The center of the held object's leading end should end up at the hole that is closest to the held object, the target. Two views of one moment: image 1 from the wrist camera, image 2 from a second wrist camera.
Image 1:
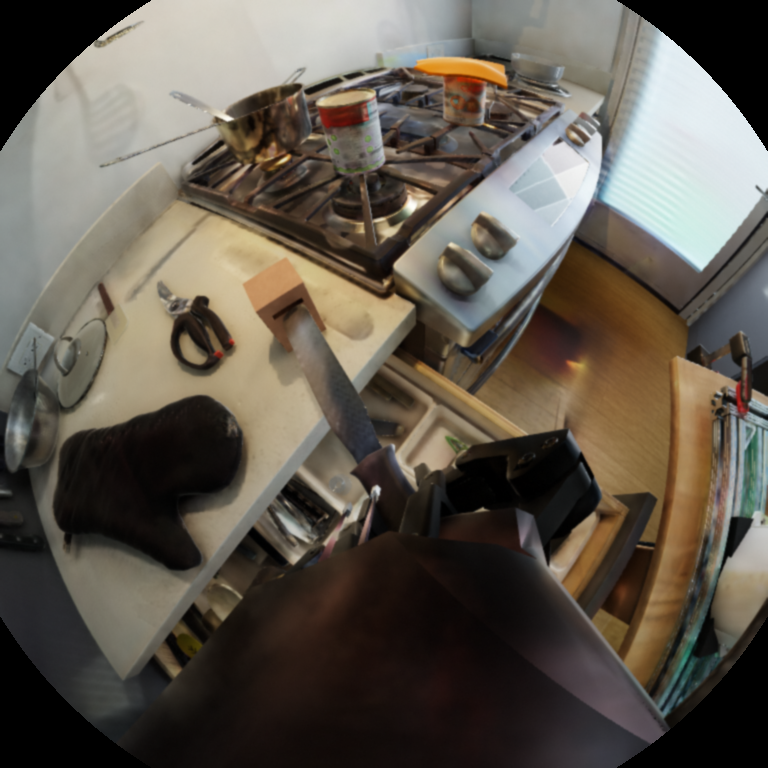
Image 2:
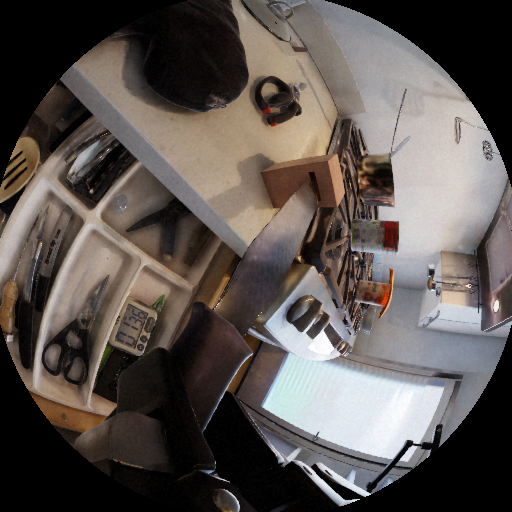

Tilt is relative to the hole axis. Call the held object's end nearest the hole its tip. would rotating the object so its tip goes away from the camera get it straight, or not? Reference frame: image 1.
no

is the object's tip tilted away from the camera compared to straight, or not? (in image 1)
yes

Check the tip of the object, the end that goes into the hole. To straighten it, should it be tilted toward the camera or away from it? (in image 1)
Toward the camera

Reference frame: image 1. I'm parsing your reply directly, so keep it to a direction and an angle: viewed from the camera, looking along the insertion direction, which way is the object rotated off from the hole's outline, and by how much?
counterclockwise 13°

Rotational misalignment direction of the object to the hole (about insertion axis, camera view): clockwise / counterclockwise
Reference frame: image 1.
counterclockwise

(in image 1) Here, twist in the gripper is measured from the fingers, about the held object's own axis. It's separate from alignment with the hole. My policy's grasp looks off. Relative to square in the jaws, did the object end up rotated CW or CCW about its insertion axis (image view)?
CCW

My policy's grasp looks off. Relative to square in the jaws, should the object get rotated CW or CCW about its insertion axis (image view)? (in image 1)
CW

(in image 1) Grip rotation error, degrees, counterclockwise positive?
+5°

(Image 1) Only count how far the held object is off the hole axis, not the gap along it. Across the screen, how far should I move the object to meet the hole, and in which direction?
2 mm to the left

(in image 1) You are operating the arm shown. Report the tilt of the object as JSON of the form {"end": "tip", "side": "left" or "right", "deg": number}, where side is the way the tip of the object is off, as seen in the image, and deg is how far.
{"end": "tip", "side": "right", "deg": 2}

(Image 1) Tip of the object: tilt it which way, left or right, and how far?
2° to the left
